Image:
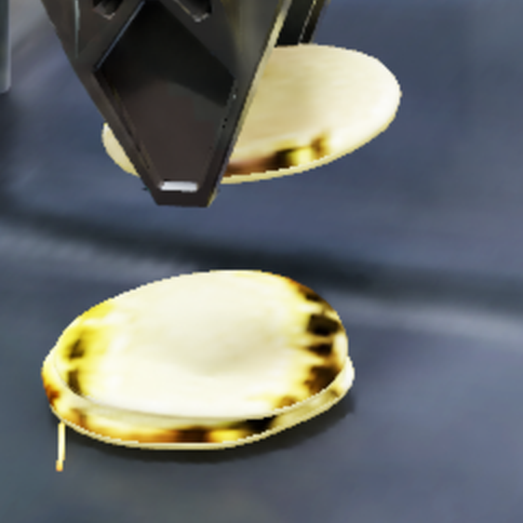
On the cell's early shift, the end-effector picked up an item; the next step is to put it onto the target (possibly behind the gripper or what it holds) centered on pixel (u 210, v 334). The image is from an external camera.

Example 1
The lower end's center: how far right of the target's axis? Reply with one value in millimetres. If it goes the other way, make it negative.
6.0

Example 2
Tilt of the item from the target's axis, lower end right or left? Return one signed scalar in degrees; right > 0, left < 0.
6.7

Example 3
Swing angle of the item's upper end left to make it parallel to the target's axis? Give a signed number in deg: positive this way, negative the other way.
-6.7

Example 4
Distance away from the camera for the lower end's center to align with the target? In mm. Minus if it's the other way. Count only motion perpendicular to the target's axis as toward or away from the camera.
1.3

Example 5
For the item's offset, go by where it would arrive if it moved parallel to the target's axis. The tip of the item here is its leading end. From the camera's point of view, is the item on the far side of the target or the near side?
The near side

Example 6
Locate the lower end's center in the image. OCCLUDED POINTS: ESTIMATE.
(253, 127)

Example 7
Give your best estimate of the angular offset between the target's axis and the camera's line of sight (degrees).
63.6°

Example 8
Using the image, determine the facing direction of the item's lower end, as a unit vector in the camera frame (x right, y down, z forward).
[0.19, 0.89, 0.41]

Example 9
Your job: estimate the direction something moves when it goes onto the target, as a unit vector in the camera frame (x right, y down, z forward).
[0.07, 0.90, 0.44]

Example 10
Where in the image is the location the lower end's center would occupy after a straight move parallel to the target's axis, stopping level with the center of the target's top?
(263, 336)
